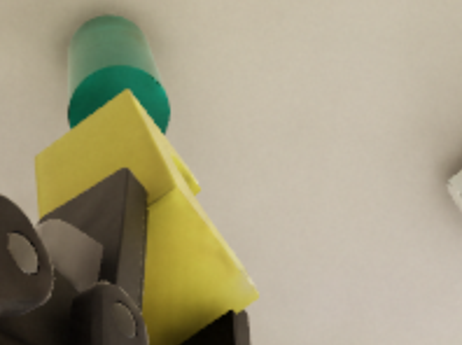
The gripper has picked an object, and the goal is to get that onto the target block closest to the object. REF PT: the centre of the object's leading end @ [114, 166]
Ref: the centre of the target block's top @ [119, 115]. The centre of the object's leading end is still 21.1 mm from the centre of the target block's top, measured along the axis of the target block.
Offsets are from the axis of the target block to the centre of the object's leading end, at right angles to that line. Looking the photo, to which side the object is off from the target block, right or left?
Left

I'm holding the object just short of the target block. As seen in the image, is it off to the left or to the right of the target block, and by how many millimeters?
To the left, 3.0 mm
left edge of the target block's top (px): [67, 122]
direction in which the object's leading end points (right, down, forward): [-0.07, -0.35, 0.93]

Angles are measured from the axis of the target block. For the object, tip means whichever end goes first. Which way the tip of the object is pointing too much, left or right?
It points too much to the left.

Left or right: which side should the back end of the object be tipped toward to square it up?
Left

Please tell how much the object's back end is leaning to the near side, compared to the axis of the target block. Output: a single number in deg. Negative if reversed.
1
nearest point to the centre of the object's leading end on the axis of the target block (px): [123, 144]
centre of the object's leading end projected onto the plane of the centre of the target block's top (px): [111, 135]

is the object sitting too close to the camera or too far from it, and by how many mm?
too far from the camera, 5.5 mm

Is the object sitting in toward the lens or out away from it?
out
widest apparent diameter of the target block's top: 104 px
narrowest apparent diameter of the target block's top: 95 px

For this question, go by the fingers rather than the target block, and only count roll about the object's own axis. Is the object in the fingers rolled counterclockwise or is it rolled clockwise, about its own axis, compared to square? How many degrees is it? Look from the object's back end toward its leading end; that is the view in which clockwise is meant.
1° clockwise
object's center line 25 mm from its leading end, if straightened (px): [119, 211]
